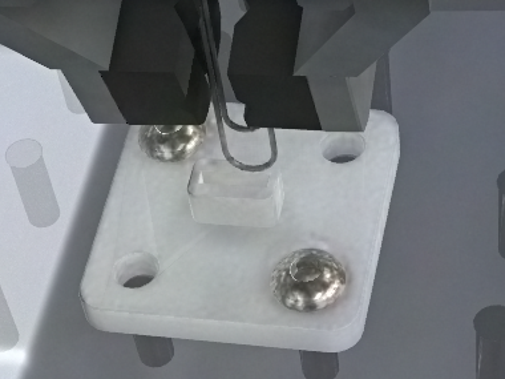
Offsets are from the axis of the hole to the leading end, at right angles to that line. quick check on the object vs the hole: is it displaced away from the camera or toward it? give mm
toward the camera, 2 mm
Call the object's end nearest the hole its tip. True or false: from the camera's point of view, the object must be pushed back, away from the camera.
True
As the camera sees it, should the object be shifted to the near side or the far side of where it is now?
the far side
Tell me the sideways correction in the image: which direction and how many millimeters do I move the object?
Left, 3 mm
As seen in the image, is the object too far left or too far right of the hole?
Too far right
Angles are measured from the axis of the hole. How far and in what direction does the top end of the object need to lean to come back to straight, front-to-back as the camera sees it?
2° toward the camera
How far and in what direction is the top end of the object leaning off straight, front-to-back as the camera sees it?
2° away from the camera
